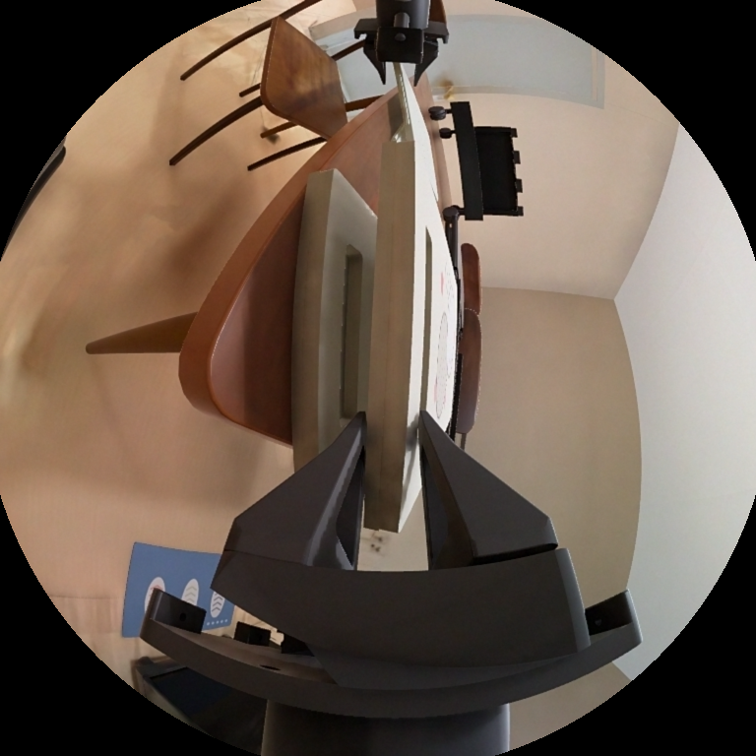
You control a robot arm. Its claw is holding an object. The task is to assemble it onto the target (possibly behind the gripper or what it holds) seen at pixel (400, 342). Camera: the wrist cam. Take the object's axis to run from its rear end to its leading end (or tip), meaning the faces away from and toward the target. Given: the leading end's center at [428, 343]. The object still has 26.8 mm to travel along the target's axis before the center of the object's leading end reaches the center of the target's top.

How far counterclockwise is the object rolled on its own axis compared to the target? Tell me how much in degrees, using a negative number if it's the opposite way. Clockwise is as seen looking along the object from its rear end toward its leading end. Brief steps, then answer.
Across its leading end, its midline runs from [421, 443] to [430, 248]
Matched to the target, that would run from [422, 442] to [429, 246]
So it's rolled about 2° clockwise
So: -2
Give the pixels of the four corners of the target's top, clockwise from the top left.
[334, 164], [427, 285], [422, 409], [321, 509]
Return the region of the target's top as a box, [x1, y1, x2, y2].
[321, 164, 427, 509]
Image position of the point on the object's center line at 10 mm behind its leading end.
[439, 344]
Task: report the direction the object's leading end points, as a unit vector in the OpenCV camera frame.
[-0.94, -0.07, 0.33]
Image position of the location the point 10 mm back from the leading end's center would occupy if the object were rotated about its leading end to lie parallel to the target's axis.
[439, 344]
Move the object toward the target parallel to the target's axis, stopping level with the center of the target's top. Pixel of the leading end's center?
[398, 342]
